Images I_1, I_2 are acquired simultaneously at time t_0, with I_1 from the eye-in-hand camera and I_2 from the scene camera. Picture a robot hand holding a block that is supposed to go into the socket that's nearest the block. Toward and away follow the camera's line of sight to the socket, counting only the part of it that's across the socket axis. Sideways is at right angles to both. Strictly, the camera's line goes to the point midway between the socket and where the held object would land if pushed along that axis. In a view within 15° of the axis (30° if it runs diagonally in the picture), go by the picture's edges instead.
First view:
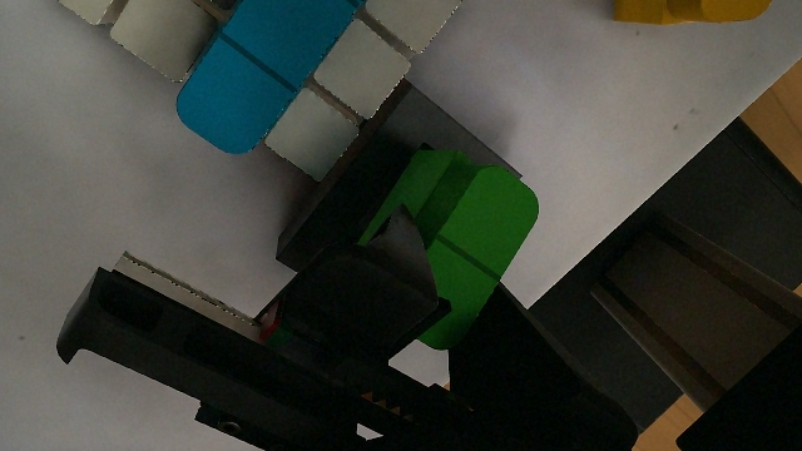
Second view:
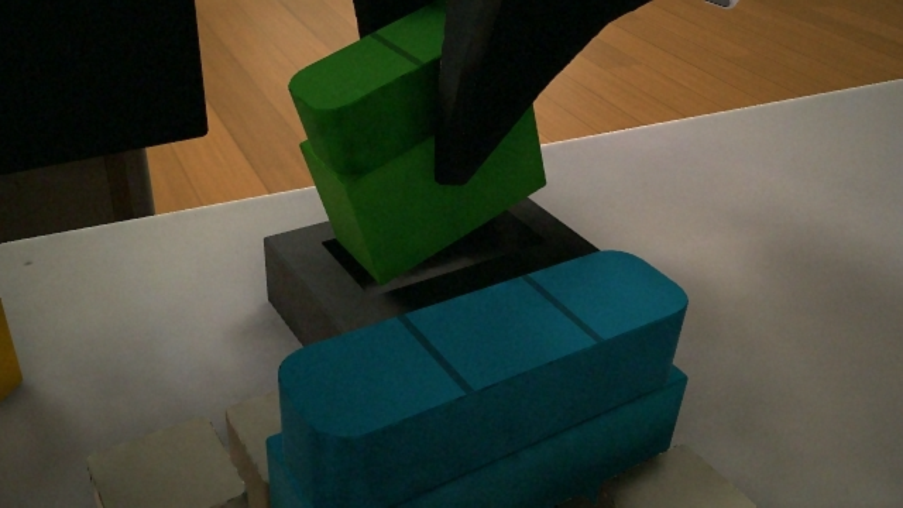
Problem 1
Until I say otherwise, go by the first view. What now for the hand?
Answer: Swing the block's tail end 16° to the left and 9° further from the camera, pivoting on its leading end. Move the block 2 mm further from the camera. Then slide it straight in.

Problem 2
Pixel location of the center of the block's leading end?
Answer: x=405, y=231

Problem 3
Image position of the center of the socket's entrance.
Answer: x=405, y=223

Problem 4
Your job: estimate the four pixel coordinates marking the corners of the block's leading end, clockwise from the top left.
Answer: x=418, y=148, x=471, y=189, x=392, y=313, x=334, y=277

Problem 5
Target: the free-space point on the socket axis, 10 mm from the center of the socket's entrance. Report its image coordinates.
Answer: x=408, y=232

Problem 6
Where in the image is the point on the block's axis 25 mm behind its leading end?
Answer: x=428, y=241

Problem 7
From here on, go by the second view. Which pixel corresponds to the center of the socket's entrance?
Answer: x=435, y=241

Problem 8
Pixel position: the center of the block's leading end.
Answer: x=441, y=212

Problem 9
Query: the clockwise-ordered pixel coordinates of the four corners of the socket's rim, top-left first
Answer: x=320, y=242, x=489, y=196, x=547, y=241, x=370, y=297

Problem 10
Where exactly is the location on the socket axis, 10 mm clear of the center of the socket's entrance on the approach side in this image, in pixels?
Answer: x=437, y=215

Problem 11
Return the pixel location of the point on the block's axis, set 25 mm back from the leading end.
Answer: x=423, y=147

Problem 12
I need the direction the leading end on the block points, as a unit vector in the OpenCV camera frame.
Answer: [0.21, 0.72, 0.66]

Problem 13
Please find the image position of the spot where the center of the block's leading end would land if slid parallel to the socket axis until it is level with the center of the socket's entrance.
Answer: x=439, y=245

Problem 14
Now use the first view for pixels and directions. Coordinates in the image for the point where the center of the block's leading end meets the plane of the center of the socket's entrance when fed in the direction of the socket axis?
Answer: x=400, y=220

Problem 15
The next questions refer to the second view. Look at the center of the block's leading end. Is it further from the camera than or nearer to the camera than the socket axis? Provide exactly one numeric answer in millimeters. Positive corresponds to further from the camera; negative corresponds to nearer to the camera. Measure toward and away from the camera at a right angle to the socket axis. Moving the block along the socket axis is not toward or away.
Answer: -2

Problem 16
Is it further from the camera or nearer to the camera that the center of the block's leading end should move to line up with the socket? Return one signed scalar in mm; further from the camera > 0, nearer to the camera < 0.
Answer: 2
